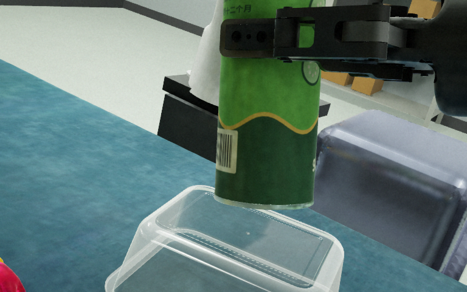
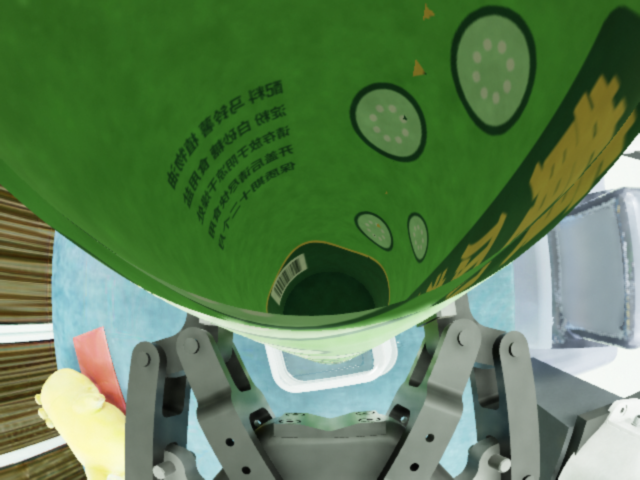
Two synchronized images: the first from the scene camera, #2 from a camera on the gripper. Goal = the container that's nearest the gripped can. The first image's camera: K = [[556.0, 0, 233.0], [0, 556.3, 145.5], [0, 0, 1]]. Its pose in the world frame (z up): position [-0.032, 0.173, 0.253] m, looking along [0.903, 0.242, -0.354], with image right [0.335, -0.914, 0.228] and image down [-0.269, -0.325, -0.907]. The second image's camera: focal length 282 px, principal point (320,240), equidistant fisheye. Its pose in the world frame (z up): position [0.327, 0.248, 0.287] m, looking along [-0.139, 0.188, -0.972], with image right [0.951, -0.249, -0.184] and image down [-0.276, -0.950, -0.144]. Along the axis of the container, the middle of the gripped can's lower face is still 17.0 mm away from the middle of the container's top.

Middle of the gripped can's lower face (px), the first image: (263,199)
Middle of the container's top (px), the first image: (247,230)
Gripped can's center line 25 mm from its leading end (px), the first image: (265,161)
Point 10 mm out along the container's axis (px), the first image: (251,217)
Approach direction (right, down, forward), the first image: [-0.23, 0.91, 0.35]
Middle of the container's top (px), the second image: (312,316)
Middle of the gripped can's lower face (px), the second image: (329,316)
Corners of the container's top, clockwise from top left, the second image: (247,257), (349,230), (383,376), (278,392)
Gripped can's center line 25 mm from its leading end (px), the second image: (329,309)
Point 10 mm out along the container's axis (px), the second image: (309,318)
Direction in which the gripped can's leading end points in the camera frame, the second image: [0.05, 0.44, 0.90]
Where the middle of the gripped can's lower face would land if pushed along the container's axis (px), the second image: (333,314)
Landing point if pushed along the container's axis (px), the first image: (257,222)
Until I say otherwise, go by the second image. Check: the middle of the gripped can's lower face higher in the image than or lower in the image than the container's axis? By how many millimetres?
2.5 mm higher
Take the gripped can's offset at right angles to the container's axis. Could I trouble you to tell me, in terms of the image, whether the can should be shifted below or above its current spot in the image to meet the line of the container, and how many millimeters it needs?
Below, 2.5 mm
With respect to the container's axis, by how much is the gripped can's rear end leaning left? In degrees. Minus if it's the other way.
-7
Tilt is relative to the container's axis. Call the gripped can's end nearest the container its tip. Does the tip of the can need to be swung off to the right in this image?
Yes.
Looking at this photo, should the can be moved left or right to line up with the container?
It should be moved left.
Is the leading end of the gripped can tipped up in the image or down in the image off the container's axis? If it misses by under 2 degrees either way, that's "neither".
Down
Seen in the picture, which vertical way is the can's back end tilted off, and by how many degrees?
Up, 17°
